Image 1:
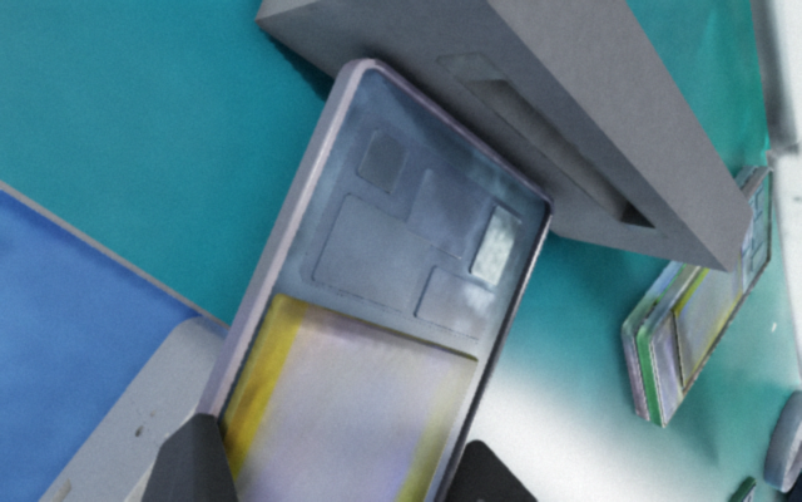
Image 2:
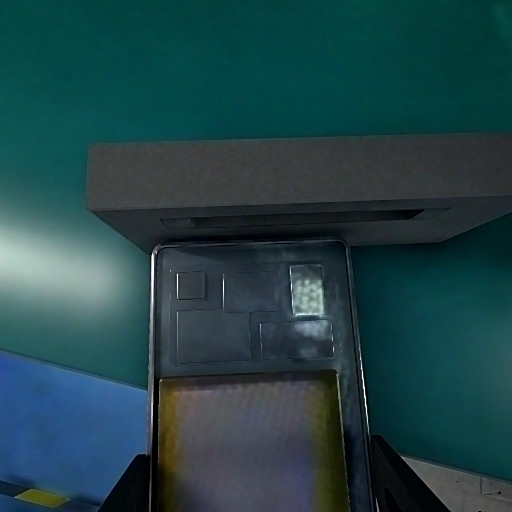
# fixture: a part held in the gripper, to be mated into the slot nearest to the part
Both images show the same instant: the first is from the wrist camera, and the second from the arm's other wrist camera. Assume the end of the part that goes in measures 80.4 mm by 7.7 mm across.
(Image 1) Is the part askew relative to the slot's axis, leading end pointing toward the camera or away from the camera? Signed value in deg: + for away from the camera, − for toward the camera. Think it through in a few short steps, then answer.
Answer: If it were straight, the part would be seen about 73° from end-on
It's seen about 72° from end-on
Its back end leans 73 - 72 = 1° toward the camera, so its leading end points away from the camera
Final answer: 1
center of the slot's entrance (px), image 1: (577, 168)
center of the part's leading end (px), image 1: (473, 139)
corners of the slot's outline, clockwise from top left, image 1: (462, 81), (504, 78), (657, 229), (621, 222)
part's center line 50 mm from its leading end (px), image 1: (399, 322)
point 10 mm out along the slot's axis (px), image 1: (563, 205)
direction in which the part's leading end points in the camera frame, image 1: [0.38, -0.92, 0.07]
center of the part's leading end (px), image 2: (251, 240)
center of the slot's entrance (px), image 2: (305, 218)
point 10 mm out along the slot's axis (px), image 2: (307, 245)
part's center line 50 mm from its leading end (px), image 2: (256, 366)
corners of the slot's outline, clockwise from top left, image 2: (186, 218), (426, 209), (410, 219), (191, 228)
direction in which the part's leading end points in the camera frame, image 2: [-0.04, -0.98, 0.21]
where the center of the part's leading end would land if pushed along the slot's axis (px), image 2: (251, 235)
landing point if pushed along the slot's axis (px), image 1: (476, 130)
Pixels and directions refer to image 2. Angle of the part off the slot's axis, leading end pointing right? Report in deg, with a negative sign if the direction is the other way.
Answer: 1
